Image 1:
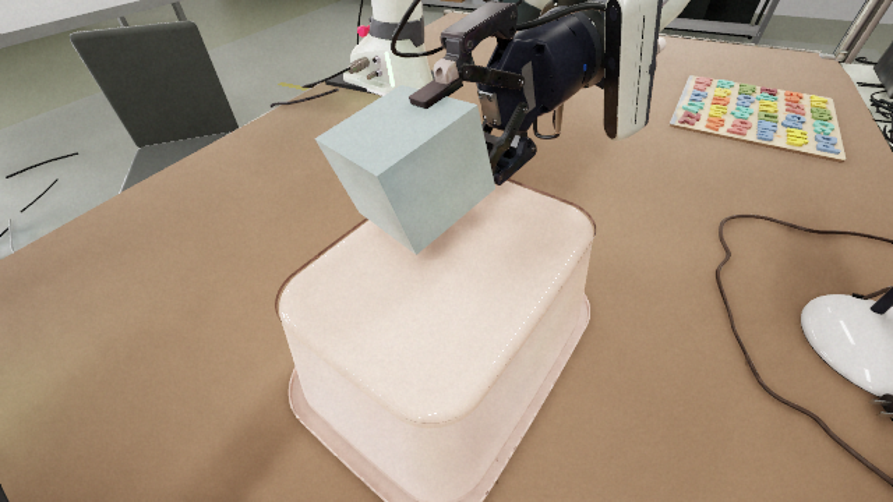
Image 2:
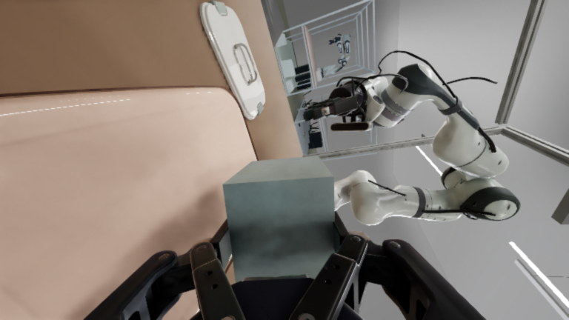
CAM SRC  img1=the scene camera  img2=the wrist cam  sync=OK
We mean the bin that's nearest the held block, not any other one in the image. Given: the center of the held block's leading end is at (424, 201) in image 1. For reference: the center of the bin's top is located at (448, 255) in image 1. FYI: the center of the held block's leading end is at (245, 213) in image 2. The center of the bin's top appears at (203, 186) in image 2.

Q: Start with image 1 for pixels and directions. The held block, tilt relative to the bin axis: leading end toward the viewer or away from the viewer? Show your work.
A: Leading end at (424, 201)
50 mm back along its center line: (405, 155)
If it were straight, that would be at (421, 150)
The difference has a component of 1.7 px toward the viewer
At about 0.66 px/mm, that's 1.7 / 0.66 = 2.6 mm
Its back end leans asin(2.6 / 50) = 3° that way, so its leading end points away from the viewer
=> away
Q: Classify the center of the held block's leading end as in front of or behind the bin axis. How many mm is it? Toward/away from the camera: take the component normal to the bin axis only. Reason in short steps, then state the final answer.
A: Image 1: leading end at (424, 201), bin at (448, 255)
Image 2: leading end at (245, 213), bin at (203, 186)
Let g be the gap along the axis, d the offset away from image 1's camera, and s the offset to the right in image 1
s ≈ -19.1 mm
In image 1 it looks 47.6 mm out along the axis: 0.71 g + 0.71 d + 0.03 s = 47.6
In image 2 it looks 35.7 mm out along the axis: 0.74 g - 0.27 d - 0.62 s = 35.7
Solving: g = 41.8 mm, d = 26.1 mm
=> behind, 26.1 mm
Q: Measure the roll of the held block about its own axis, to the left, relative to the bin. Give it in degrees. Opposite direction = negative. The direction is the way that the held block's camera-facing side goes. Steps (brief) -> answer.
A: Across its leading end, its midline runs from (385, 232) to (461, 172)
Matched to the bin, that would run from (393, 236) to (453, 170)
So it's rolled about 12° to the left
=> 12
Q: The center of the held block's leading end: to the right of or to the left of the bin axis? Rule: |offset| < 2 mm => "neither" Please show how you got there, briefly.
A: Leading end at (424, 201), bin at (448, 255)
Gap along the axis ≈ 42.1 mm
Pushed straight on, it lands at (427, 237)
Its miss has a component of 20.5 px to the left
Scale that way ≈ 1.08 px/mm
Offset = 20.5 / 1.08 = 19.0 mm
=> left
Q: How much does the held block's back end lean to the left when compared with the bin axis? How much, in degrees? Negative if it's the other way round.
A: 15
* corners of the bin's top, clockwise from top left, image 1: (285, 297), (454, 168), (585, 220), (439, 411)
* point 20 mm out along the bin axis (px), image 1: (448, 239)
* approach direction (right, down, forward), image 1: [0.02, 0.72, 0.70]
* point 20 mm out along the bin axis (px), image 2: (219, 184)
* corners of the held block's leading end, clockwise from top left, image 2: (221, 183), (250, 161), (258, 229), (236, 293)
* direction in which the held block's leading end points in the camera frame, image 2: [-1.00, 0.07, 0.05]
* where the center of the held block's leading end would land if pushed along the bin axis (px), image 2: (210, 215)
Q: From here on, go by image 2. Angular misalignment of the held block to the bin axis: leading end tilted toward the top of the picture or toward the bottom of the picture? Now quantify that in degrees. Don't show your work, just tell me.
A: up, 2 degrees
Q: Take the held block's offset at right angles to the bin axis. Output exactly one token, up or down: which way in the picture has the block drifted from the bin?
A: down
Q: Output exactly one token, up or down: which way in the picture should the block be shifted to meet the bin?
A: up
